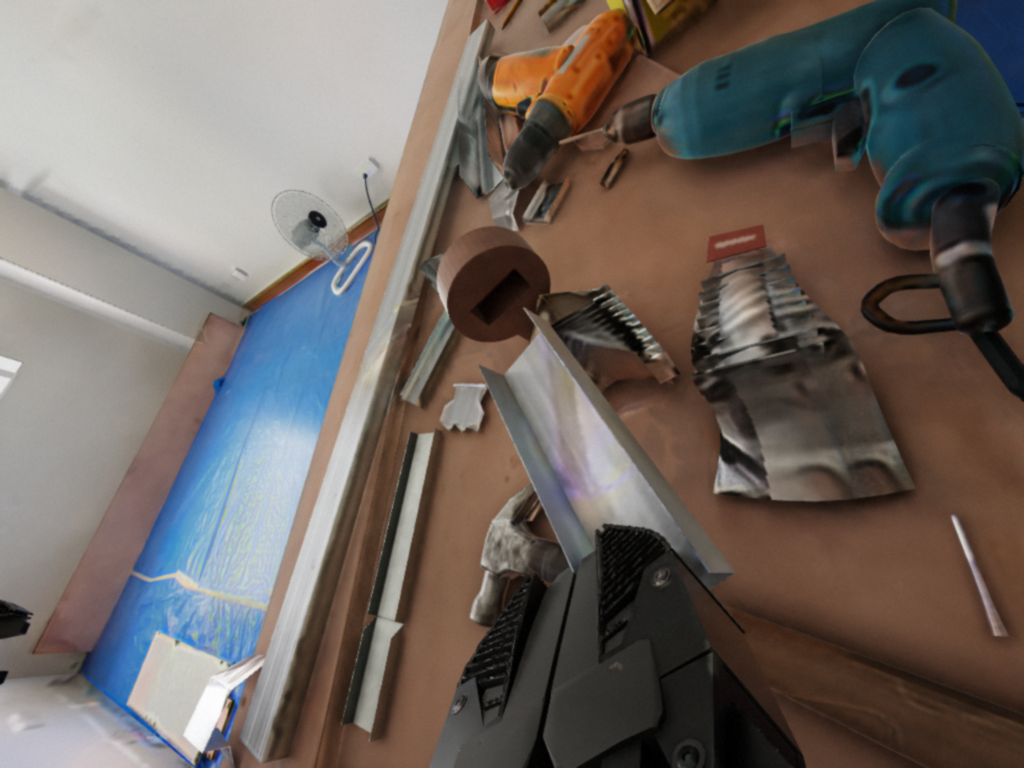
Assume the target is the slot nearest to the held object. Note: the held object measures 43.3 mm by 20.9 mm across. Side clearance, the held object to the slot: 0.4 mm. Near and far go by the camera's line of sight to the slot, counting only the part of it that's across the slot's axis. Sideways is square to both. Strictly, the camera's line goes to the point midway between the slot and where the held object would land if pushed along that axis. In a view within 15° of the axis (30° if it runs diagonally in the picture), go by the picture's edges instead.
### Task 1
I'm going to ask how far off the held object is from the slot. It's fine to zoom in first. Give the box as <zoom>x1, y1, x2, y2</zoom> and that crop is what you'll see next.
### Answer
<zoom>360, 130, 890, 660</zoom>
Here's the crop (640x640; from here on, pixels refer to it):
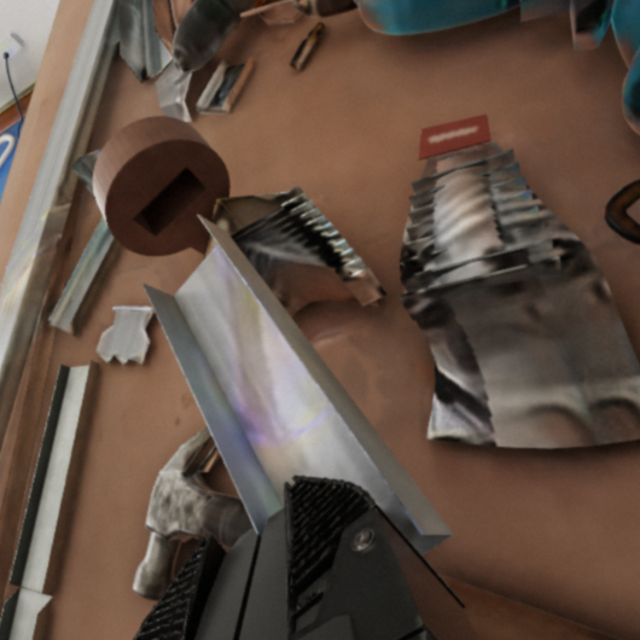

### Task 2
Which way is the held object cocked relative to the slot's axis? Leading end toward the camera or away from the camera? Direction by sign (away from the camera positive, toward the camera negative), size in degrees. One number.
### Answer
2

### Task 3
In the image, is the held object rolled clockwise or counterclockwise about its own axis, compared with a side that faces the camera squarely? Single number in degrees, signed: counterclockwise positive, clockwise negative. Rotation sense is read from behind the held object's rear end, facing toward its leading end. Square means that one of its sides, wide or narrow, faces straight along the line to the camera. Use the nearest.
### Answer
25

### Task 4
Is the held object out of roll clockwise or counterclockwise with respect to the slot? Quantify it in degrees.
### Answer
counterclockwise, 10 deg

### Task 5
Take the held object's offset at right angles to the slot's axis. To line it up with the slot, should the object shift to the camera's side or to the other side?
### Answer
the other side

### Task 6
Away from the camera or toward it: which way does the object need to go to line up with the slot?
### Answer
away

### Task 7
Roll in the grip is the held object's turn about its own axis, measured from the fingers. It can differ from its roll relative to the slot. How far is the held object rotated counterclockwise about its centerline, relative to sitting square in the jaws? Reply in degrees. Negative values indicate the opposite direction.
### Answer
12

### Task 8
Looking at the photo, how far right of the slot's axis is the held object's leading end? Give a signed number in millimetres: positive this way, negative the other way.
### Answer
-8.6

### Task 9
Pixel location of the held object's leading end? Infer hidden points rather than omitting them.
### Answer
(184, 258)

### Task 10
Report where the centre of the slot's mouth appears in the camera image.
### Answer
(170, 203)

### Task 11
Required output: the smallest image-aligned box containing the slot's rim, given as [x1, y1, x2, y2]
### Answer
[132, 166, 207, 237]

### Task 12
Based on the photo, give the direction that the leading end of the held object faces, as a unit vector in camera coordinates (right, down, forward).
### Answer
[-0.34, -0.64, 0.69]

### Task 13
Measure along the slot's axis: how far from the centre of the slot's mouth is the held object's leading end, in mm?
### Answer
68.5 mm

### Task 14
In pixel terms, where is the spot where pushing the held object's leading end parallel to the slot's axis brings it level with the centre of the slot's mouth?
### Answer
(142, 186)

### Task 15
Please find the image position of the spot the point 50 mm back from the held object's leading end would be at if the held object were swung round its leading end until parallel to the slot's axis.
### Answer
(228, 331)
